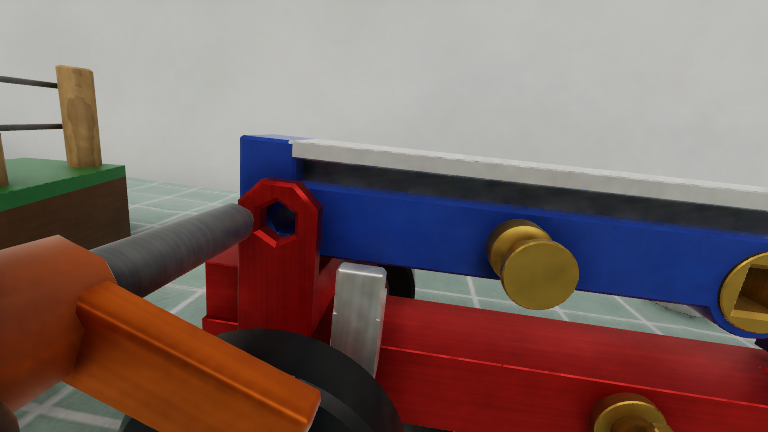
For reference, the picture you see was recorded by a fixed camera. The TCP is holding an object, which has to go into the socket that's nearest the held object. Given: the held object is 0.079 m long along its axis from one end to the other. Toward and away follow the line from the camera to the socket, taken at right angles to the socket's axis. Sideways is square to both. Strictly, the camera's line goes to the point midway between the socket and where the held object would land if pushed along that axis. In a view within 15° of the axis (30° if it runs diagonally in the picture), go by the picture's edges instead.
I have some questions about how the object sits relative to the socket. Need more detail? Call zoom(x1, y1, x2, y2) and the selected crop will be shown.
zoom(130, 110, 330, 310)
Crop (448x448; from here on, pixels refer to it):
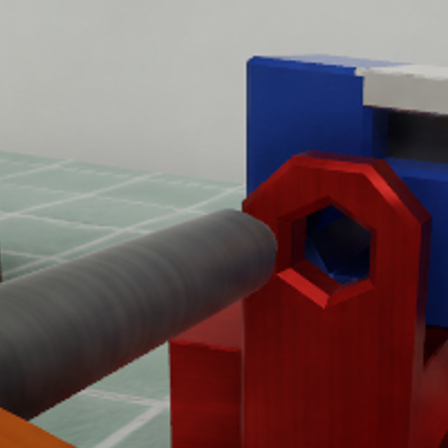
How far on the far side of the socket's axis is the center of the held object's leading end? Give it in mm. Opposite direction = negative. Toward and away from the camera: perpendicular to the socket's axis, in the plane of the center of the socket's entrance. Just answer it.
2.4
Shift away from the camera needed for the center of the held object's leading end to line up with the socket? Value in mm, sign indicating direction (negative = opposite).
-2.4
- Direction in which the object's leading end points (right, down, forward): [0.11, -0.22, 0.97]
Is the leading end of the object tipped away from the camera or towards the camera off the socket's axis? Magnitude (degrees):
0°
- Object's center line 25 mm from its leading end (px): (56, 331)
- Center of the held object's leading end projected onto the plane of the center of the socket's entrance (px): (284, 227)
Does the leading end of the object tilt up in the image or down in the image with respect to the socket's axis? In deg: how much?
Down, 1°
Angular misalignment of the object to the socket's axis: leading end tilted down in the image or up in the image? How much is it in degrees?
Down, 1°
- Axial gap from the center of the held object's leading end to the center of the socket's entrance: 6.2 mm
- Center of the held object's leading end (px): (254, 242)
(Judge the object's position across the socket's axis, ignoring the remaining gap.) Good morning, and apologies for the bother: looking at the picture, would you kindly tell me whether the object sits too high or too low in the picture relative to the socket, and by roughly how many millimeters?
Too high, by 4.3 mm
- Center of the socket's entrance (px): (326, 253)
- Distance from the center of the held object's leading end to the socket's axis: 4.9 mm
